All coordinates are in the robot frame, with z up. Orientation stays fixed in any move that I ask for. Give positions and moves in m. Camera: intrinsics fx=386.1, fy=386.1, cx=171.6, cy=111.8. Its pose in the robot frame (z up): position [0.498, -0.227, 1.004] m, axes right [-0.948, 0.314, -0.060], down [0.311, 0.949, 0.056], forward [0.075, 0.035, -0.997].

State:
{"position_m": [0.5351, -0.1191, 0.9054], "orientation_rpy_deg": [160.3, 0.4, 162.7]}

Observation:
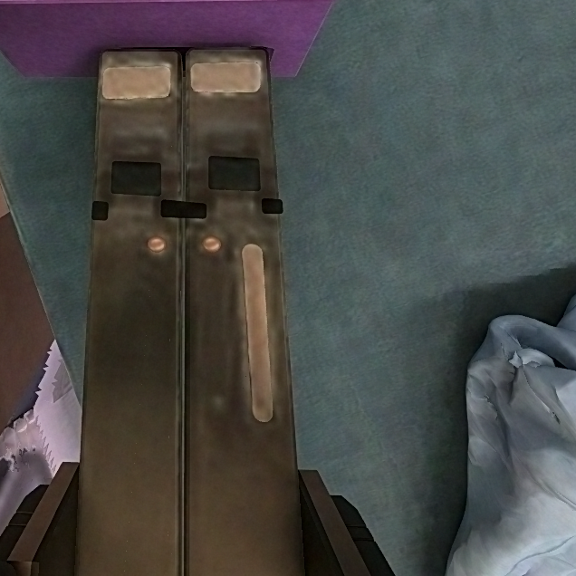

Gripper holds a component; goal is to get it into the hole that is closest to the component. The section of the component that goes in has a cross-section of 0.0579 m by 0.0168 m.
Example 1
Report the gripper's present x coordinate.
0.5351 m
